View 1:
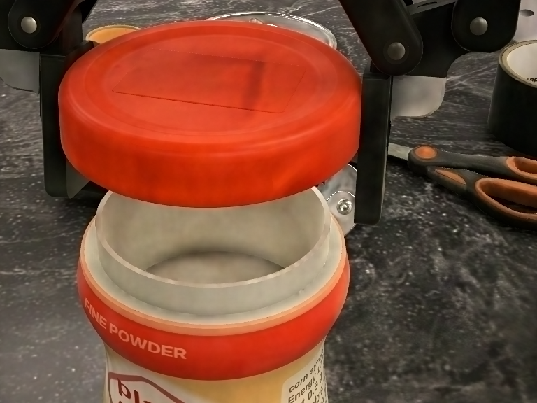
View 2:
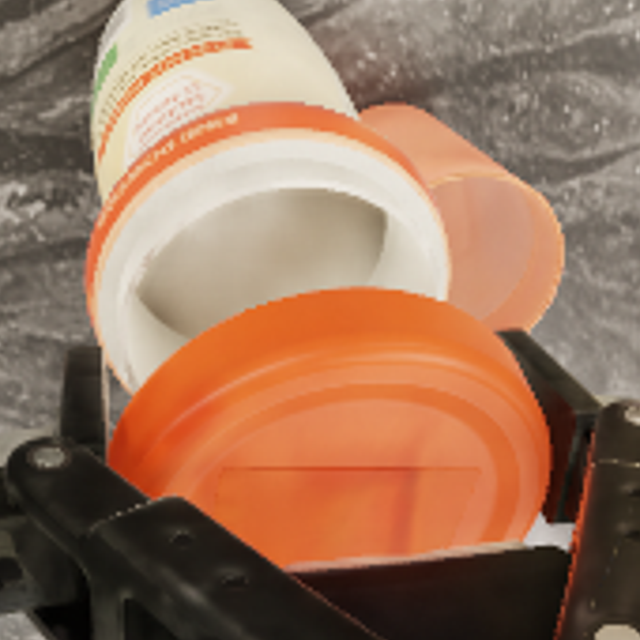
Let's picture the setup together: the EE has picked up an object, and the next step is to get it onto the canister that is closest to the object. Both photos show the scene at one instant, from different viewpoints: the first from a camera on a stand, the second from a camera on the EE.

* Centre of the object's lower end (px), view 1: [212, 126]
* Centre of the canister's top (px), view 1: [213, 212]
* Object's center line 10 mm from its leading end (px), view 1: [211, 90]
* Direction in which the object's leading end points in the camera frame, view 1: [-0.01, 0.84, 0.54]
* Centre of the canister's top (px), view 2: [285, 331]
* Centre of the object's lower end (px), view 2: [324, 472]
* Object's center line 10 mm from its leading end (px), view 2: [335, 514]
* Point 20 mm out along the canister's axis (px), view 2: [306, 396]
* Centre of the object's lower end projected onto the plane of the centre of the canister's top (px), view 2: [291, 363]
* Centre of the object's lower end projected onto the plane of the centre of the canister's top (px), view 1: [213, 229]

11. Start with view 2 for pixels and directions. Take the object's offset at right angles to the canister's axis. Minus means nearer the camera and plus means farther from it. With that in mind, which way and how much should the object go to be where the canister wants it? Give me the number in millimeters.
-8 mm

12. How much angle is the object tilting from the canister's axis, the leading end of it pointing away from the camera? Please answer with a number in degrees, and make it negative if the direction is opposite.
1

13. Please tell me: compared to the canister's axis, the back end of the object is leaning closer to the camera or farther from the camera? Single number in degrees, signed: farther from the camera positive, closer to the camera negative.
-1
